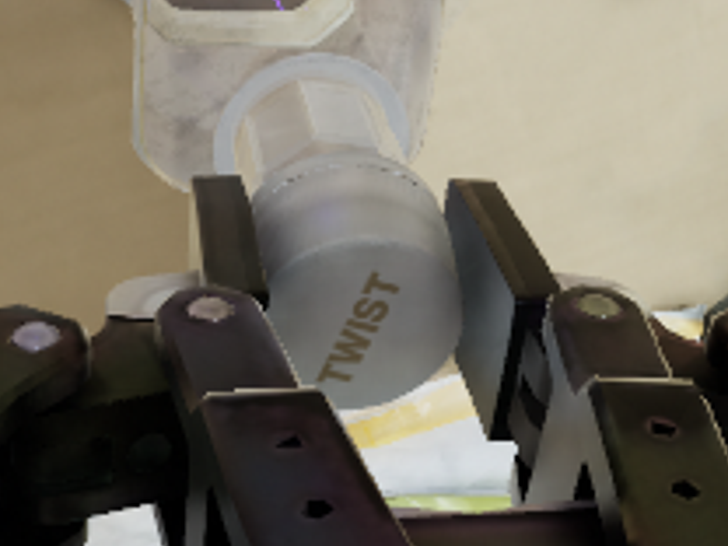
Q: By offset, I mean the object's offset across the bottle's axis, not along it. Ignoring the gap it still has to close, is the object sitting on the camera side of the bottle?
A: No

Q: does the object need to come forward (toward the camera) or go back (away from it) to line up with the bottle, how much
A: forward, 5 mm

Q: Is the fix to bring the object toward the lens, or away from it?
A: Toward the lens, 5 mm.
